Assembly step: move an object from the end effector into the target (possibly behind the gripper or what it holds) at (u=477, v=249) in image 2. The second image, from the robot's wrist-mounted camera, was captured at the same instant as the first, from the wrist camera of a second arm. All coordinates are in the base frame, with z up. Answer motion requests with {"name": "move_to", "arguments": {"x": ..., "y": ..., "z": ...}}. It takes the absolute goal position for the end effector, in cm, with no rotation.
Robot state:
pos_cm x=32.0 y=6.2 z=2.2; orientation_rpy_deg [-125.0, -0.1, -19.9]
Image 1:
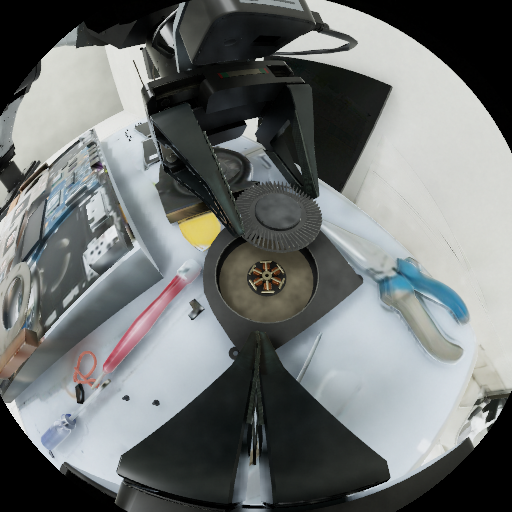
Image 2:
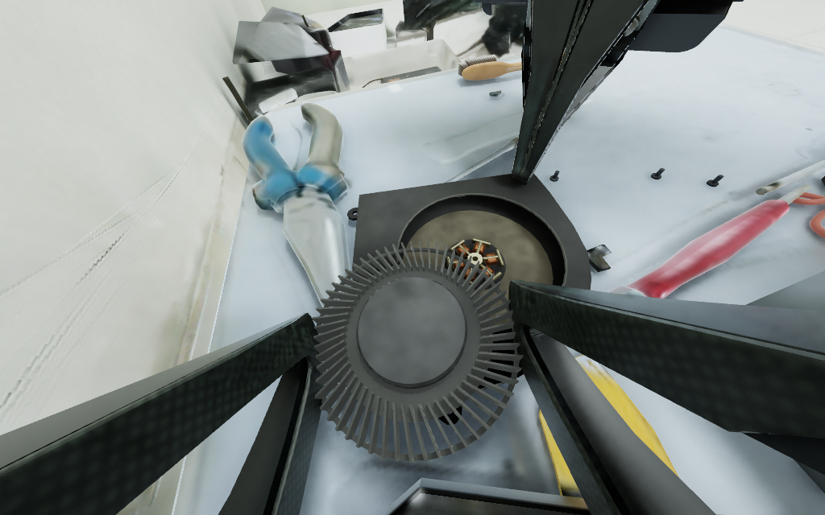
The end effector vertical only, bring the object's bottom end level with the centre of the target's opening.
{"name": "move_to", "arguments": {"x": 32.0, "y": 6.2, "z": 1.6}}
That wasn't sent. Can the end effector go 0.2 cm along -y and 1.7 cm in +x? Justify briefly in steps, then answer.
Now at x=32.0 y=6.2 z=2.2
Move by x=1.7 y=-0.2 z=0.0
x: 32.0 + 1.7 = 33.7
y: 6.2 - 0.2 = 6.0
z: 2.2 + 0.0 = 2.2
=> {"name": "move_to", "arguments": {"x": 33.7, "y": 6.0, "z": 2.2}}
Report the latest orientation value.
[-125.0, -0.1, -19.9]
